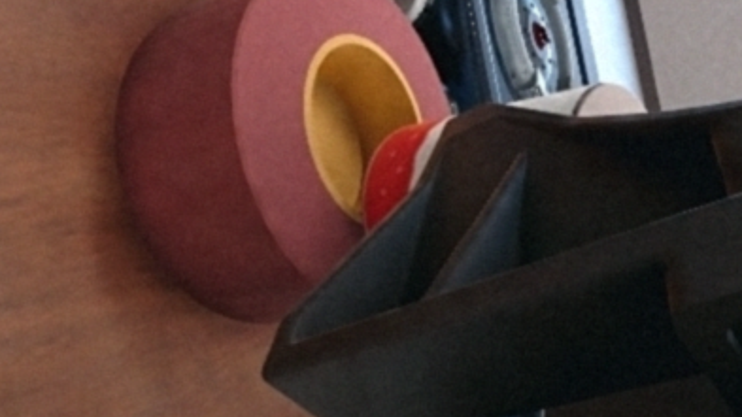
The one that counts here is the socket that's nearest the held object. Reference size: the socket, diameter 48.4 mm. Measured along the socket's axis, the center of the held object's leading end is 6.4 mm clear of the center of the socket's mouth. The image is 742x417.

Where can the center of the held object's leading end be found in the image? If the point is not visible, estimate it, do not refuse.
(424, 207)

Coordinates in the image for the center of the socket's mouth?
(373, 131)

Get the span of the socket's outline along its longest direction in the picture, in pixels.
181

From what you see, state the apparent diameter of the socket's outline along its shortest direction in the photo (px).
104

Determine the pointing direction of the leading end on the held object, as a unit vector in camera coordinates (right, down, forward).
[-0.77, 0.14, 0.63]

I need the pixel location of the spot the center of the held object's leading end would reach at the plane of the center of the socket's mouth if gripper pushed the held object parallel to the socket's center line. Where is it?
(404, 210)

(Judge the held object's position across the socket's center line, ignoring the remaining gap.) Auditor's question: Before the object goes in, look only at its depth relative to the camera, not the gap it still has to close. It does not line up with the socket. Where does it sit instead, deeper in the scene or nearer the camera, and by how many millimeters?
Deeper in the scene, 6.6 mm

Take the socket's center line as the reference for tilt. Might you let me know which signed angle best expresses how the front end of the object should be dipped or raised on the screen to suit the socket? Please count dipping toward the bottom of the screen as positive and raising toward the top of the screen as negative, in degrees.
+2°

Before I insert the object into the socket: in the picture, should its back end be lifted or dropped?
Lifted

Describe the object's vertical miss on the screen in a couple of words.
Too far down

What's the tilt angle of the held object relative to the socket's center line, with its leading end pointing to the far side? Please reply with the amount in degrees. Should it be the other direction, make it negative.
14

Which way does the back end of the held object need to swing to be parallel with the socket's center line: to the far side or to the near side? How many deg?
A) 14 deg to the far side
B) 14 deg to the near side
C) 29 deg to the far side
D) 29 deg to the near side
A
